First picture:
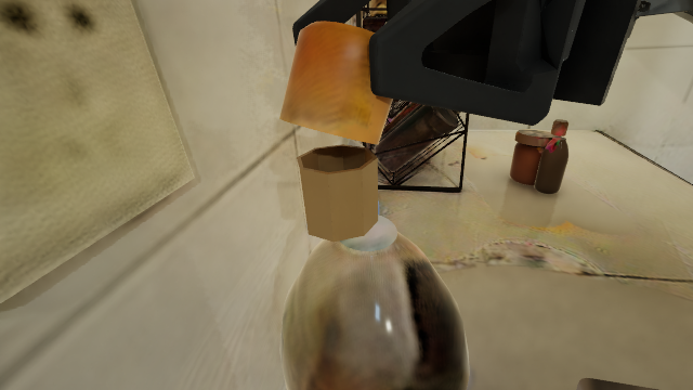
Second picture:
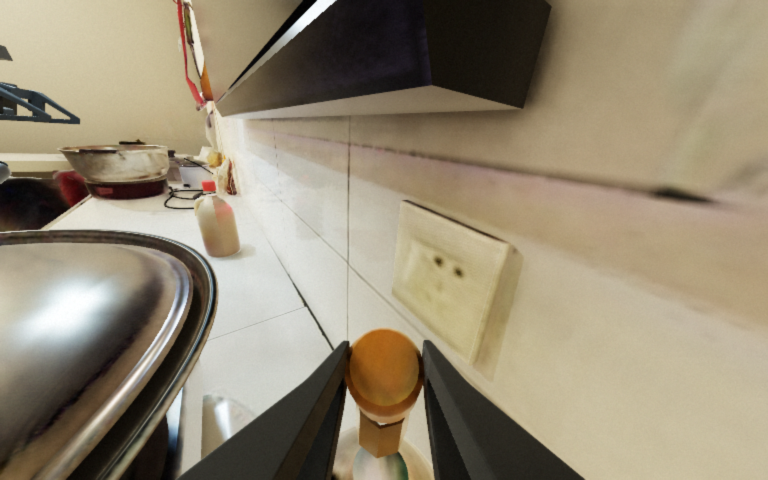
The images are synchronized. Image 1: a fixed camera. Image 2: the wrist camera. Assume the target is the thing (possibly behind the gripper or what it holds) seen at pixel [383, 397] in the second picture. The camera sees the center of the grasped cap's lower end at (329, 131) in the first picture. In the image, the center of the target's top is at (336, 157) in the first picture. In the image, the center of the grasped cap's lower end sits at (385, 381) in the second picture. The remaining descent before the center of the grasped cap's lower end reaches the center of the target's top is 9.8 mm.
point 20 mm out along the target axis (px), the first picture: (331, 98)
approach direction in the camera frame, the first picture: [0.06, 0.89, 0.46]
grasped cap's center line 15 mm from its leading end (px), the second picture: (386, 373)
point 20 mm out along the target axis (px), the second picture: (386, 370)
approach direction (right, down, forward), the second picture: [-0.07, 0.91, 0.41]
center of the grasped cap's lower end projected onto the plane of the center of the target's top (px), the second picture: (384, 393)
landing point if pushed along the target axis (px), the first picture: (332, 159)
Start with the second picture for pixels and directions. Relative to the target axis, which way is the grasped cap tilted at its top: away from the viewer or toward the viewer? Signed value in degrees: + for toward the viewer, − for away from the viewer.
23
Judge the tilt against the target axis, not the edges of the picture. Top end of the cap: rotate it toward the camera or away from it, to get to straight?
Away
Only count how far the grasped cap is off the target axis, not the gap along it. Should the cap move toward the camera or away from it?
toward
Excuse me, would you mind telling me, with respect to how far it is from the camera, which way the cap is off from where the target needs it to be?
Too far from the camera
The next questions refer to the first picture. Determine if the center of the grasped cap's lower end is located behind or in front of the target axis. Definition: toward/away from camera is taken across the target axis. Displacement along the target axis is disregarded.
in front
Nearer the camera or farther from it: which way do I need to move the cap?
Farther from it.
